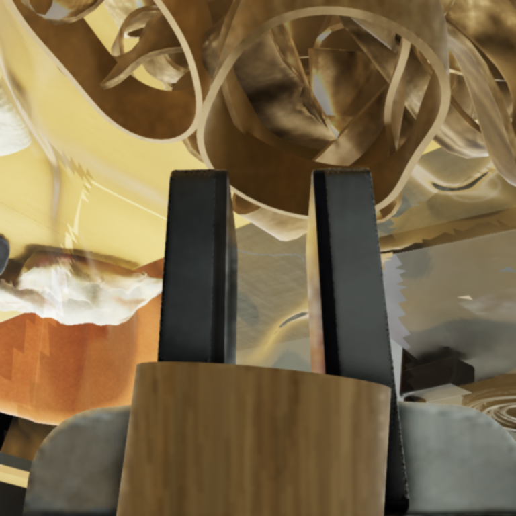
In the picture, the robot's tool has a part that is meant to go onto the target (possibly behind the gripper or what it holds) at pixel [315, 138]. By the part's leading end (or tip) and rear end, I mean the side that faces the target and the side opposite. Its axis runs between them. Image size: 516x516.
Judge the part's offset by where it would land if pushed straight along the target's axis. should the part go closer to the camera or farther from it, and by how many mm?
farther from the camera, 8 mm
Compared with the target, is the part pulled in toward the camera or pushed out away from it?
Pulled in
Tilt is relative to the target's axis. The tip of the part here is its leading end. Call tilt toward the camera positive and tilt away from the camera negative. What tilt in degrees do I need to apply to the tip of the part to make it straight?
-13.9°
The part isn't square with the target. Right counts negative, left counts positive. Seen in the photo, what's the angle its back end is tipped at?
-8.4°
